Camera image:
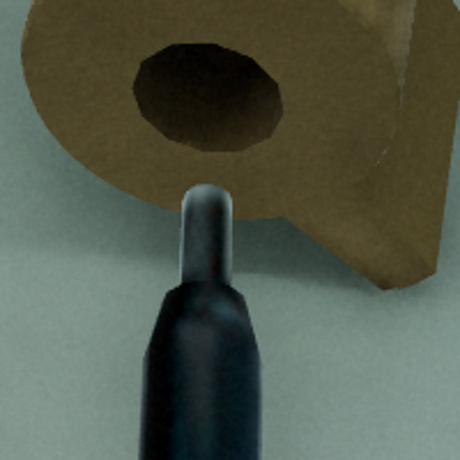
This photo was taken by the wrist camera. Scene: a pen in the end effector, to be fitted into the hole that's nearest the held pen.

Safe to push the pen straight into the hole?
No. Swing the pen's tail end 7.4 deg to the left and 3.9 deg away from the viewer, pivoting on its leading end. Then guide it straight in.
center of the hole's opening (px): (207, 100)
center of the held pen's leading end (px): (207, 201)
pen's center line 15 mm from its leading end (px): (203, 340)
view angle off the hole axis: 50.2 deg
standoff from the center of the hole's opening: 10 mm
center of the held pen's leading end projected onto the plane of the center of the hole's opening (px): (225, 107)
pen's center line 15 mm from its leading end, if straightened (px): (180, 343)
